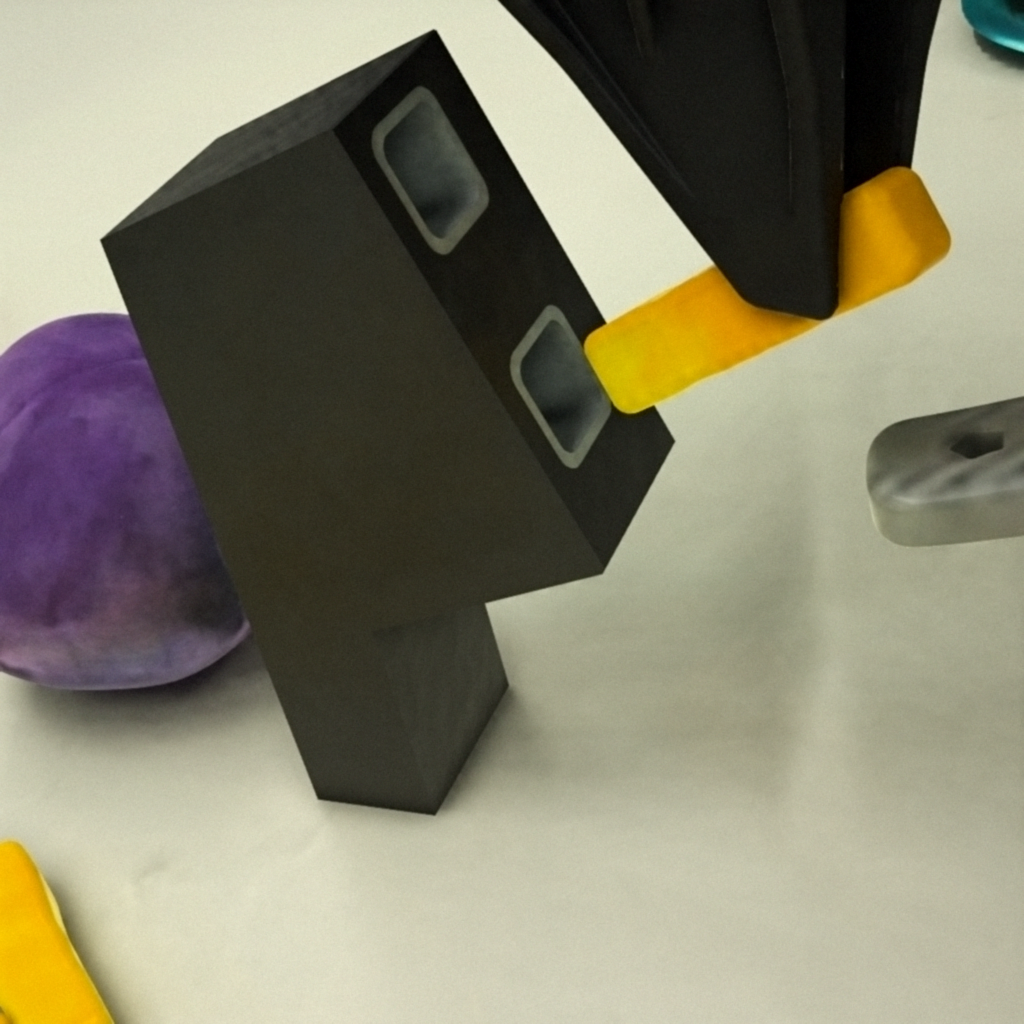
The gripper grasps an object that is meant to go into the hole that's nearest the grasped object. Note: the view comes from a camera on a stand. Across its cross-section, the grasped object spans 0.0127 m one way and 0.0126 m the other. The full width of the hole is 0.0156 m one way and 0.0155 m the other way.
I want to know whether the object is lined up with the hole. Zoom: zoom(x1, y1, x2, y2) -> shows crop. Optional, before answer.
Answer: zoom(410, 190, 800, 580)
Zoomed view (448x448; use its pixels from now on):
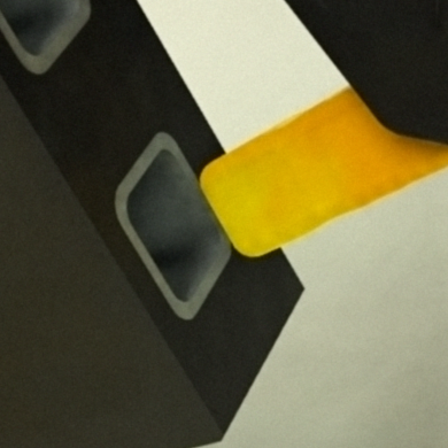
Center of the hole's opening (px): (174, 225)
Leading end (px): (235, 206)
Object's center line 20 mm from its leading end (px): (353, 145)
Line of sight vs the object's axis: 48 degrees
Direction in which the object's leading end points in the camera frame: [-0.62, 0.28, 0.73]
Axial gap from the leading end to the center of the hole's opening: 9.4 mm
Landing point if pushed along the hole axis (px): (172, 226)
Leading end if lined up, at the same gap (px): (237, 204)
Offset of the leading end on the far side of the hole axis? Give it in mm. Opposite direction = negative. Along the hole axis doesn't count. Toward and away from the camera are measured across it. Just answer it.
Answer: -0.5
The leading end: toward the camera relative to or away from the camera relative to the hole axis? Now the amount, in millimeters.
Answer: Toward, 0.5 mm
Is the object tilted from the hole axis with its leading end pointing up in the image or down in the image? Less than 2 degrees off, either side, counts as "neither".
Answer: Down
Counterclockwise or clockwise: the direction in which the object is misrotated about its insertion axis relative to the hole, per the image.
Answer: clockwise
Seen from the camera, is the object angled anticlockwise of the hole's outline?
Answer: No
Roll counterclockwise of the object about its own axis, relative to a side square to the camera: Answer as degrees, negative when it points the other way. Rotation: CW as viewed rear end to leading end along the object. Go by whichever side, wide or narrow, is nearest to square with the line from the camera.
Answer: 3
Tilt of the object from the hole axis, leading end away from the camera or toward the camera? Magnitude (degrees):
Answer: Away, 11 degrees
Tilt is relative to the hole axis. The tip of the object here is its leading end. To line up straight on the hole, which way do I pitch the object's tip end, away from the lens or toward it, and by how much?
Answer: Toward the lens, 11°
